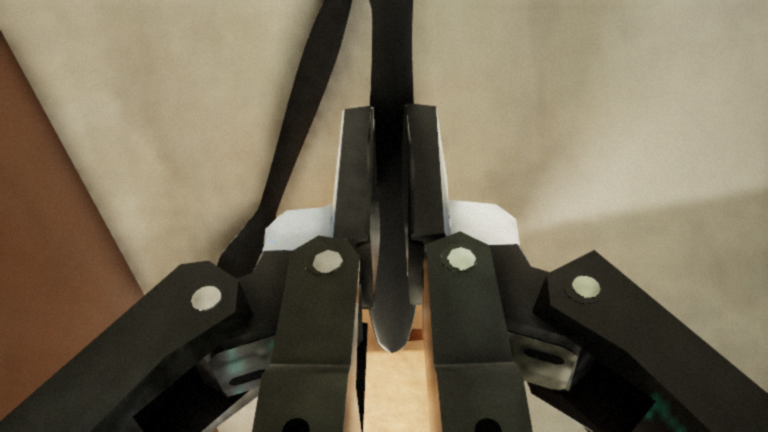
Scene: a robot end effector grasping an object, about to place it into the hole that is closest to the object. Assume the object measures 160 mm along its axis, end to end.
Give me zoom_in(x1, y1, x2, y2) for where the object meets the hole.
zoom_in(310, 232, 510, 432)
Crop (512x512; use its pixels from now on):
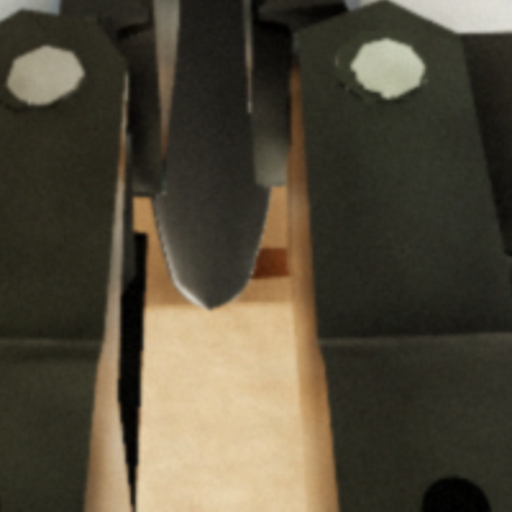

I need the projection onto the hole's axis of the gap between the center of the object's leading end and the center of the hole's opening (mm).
2.2 mm

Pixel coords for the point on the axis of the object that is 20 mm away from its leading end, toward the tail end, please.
[208, 157]

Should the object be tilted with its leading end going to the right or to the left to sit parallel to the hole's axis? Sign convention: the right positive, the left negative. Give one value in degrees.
1.1

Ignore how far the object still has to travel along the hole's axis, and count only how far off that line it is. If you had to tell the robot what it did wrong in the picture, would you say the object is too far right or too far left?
I'd say it's too far left.

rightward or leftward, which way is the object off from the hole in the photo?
leftward

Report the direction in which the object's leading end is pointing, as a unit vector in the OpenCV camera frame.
[0.02, 0.84, 0.55]

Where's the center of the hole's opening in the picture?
[248, 263]

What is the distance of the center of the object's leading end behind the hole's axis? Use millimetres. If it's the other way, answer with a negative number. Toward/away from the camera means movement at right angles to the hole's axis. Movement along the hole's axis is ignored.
-8.0

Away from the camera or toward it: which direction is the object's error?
Toward the camera.

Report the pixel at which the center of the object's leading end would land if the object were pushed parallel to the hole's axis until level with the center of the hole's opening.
[211, 316]

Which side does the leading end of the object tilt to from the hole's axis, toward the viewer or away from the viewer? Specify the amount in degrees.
0.0°

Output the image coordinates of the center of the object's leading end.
[210, 301]
